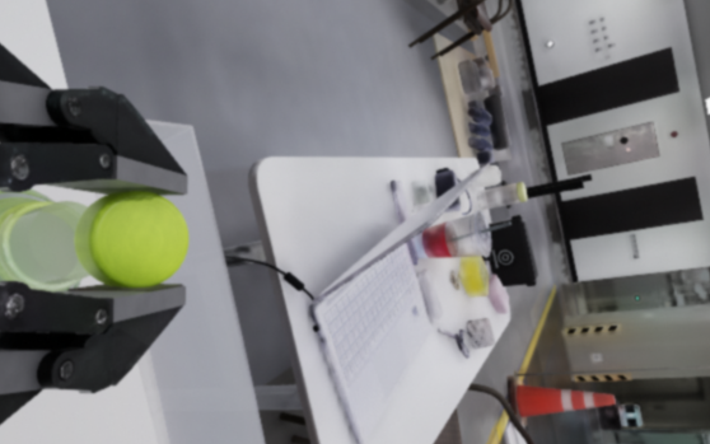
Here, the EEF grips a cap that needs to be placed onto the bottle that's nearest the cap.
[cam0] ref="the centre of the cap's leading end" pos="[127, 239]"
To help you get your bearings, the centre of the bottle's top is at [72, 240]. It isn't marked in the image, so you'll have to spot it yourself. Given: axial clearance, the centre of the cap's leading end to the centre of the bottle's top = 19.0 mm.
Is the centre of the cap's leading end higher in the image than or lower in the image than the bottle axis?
lower
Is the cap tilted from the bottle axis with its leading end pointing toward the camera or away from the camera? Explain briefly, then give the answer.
Leading end at [127, 239]
10 mm back along its center line: [141, 239]
If it were straight, that would be at [149, 234]
The difference has a component of 7.8 px toward the camera
At about 2.82 px/mm, that's 7.8 / 2.82 = 2.8 mm
Its back end leans asin(2.8 / 10) = 16° that way, so its leading end points away from the camera
=> away
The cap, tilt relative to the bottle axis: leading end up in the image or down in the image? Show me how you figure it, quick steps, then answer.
Leading end at [127, 239]
10 mm back along its center line: [141, 239]
If it were straight, that would be at [149, 234]
The difference has a component of 3.0 px down in the image
At about 3.3 px/mm, that's 3.0 / 3.3 = 0.9 mm
Its back end leans asin(0.9 / 10) = 5° that way, so its leading end points up in the image
=> up
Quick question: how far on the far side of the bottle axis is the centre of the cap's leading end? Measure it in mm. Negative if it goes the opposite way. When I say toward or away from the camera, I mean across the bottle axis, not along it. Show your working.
Leading end at [127, 239], bottle at [72, 240]
Gap along the axis ≈ 19.0 mm
Pushed straight on, it lands at [89, 248]
Its miss has a component of 13.8 px away from the camera
Scale that way ≈ 2.97 px/mm
Offset = 13.8 / 2.97 = 4.6 mm
=> 4.6
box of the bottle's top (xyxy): [28, 201, 110, 279]
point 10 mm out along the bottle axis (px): [91, 235]
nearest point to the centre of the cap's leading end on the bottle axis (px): [110, 230]
